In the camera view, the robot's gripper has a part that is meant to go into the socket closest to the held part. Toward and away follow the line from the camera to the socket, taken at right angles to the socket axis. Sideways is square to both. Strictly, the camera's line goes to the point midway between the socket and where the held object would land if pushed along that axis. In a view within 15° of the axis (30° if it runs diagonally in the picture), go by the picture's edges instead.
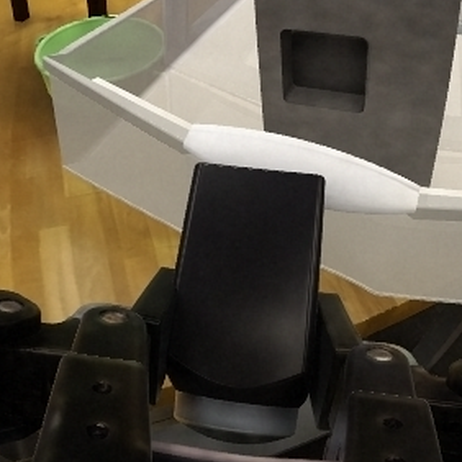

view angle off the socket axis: 32 degrees
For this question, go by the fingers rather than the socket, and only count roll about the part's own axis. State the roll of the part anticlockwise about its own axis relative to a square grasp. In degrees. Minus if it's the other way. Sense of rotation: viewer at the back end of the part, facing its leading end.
+8
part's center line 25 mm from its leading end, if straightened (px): (229, 258)
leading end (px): (262, 194)
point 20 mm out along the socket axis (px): (310, 97)
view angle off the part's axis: 67 degrees
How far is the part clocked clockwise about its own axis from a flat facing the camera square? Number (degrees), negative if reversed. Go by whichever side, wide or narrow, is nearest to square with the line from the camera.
-6
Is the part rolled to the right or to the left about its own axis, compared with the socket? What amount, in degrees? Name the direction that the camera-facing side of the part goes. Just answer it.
right, 6 degrees
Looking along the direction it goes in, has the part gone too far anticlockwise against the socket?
No
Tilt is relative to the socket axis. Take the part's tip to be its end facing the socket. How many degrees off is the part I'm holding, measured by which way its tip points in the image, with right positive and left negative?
-17°
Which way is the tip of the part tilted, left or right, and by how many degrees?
Left, 17 degrees
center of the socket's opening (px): (323, 72)
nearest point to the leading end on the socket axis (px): (262, 193)
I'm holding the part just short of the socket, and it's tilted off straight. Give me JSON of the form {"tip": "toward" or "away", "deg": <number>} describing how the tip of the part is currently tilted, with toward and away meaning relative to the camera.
{"tip": "toward", "deg": 17}
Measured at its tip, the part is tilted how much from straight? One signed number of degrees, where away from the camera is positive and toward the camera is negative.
-17°
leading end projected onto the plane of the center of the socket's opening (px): (323, 72)
